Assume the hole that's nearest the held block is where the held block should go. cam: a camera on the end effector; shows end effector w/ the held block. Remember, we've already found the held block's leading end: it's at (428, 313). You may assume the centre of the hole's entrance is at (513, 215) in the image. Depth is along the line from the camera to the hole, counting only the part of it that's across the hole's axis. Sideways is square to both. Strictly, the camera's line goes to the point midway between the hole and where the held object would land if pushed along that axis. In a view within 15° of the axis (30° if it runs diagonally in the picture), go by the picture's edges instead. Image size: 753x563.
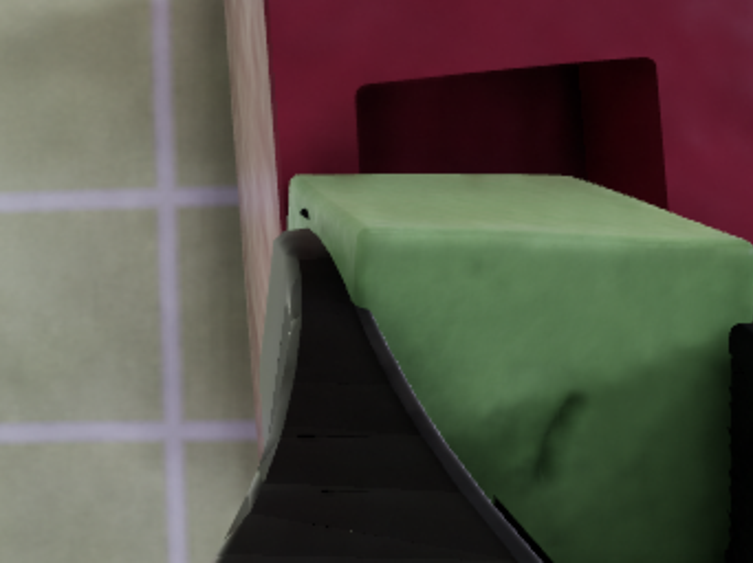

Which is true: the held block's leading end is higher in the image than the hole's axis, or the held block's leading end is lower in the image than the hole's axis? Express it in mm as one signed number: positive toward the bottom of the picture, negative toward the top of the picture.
15.8
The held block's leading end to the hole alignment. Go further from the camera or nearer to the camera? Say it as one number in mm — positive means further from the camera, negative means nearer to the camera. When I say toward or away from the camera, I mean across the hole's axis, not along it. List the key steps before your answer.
Leading end at (428, 313), hole at (513, 215)
Gap along the axis ≈ 4.8 mm
Pushed straight in, it lands at (415, 303)
Its miss has a component of 42.4 px nearer to the camera
Scale that way ≈ 7.99 px/mm
Offset = 42.4 / 7.99 = 5.3 mm
So: 5.3
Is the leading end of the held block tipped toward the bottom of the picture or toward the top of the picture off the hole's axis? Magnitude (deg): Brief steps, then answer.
Leading end at (428, 313)
30 mm back along its center line: (534, 397)
If it were straight, that would be at (534, 396)
The difference has a component of 0.9 px toward the bottom of the picture
At about 10.75 px/mm, that's 0.9 / 10.75 = 0.1 mm
Its back end leans asin(0.1 / 30) = 0° that way
So: 0 deg
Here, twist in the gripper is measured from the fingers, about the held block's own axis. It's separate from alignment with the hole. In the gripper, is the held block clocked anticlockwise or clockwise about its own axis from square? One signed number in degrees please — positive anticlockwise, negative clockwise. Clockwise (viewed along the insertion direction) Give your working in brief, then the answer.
Across its leading end, its midline runs from (424, 455) to (431, 171)
Square in the fingers, that would run from (426, 456) to (429, 170)
So it's rolled about 1° clockwise
So: -1
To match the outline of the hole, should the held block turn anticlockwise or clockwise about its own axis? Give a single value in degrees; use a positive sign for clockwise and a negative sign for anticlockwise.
-6
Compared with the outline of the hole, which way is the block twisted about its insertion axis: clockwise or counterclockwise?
It's twisted clockwise.
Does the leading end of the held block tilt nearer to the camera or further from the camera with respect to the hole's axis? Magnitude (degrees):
0 deg
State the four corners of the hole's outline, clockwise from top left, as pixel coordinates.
(349, 77), (655, 56), (680, 356), (372, 374)
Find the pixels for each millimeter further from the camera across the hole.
8.0
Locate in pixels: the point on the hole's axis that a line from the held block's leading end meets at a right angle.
(529, 222)
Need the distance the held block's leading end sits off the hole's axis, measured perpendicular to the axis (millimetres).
16.7 mm
